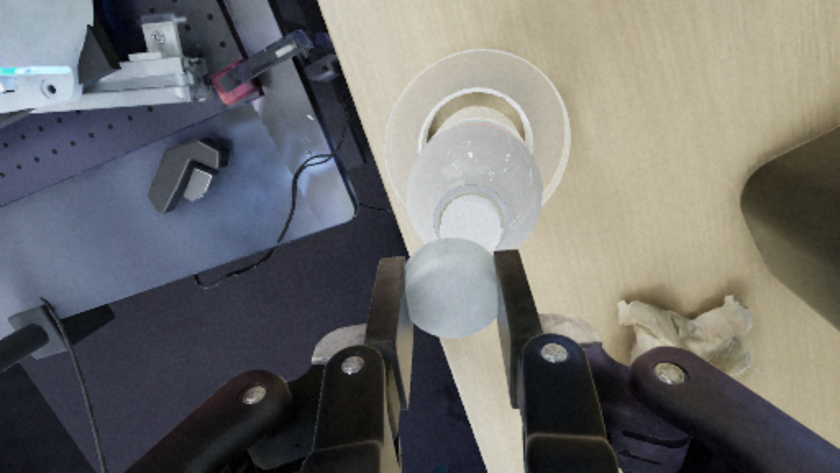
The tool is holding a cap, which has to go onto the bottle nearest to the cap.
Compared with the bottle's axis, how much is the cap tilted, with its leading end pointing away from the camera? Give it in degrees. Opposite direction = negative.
-10.5
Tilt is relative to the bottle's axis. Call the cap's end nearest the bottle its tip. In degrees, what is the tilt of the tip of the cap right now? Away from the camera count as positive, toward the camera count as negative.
-10.5°
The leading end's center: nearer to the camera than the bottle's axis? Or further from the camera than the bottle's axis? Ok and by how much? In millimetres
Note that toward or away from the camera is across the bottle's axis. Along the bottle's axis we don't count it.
further, 3 mm
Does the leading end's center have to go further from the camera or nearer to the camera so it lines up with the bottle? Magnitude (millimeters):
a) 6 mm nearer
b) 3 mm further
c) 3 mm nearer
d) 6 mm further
c
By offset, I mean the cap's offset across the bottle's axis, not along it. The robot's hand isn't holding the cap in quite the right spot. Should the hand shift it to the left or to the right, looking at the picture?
It should shift it to the right.
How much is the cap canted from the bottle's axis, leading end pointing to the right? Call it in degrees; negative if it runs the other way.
-6.2
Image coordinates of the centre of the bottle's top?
[470, 231]
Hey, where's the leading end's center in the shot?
[451, 278]
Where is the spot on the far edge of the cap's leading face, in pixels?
[446, 314]
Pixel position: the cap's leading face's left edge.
[403, 275]
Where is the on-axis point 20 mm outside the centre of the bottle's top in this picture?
[468, 252]
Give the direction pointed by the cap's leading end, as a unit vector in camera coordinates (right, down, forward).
[0.04, -0.51, 0.86]
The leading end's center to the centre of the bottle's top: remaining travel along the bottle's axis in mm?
34 mm
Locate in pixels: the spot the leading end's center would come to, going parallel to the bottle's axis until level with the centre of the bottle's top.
[457, 238]
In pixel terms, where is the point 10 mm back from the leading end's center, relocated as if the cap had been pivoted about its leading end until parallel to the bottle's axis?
[449, 293]
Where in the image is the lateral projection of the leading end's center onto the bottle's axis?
[466, 270]
